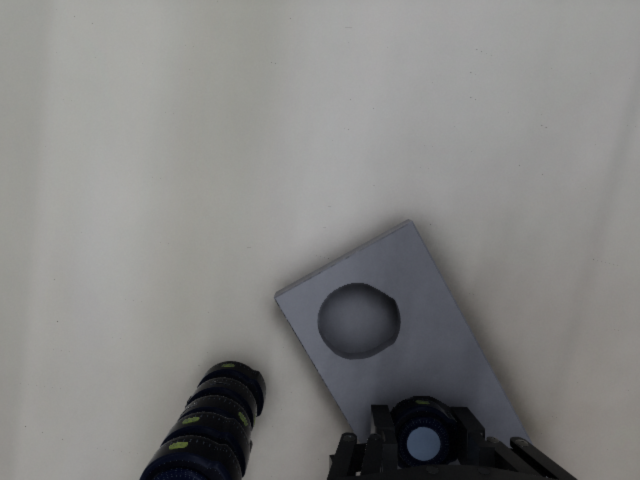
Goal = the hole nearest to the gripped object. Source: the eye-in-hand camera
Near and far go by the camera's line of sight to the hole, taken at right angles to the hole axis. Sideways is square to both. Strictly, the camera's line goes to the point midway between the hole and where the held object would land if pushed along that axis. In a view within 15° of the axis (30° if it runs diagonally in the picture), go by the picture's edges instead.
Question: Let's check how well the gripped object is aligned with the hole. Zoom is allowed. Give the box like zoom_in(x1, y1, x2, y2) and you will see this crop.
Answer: zoom_in(360, 330, 510, 480)
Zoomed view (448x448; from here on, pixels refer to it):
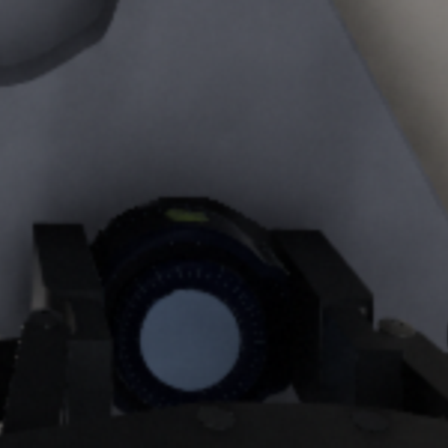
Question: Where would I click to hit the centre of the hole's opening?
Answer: (185, 304)
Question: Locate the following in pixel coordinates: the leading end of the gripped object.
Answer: (177, 300)
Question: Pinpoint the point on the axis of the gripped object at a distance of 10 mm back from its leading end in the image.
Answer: (193, 332)
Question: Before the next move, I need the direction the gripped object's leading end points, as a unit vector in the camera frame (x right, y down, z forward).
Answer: [0.02, 0.00, 1.00]
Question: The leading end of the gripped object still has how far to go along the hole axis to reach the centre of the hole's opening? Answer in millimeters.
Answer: 3.3 mm
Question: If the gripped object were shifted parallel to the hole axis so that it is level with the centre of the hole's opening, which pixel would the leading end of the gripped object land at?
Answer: (172, 287)
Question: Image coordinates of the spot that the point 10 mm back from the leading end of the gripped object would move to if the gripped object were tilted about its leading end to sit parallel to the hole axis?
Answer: (193, 342)
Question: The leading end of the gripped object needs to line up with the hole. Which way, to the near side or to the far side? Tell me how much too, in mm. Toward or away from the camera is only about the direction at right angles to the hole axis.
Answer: 3.2 mm to the far side
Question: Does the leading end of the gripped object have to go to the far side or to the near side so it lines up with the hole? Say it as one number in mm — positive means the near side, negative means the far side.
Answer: -3.2
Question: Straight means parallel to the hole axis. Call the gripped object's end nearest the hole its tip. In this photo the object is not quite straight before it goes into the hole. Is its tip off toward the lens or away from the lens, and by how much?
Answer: Away from the lens, 7.5°
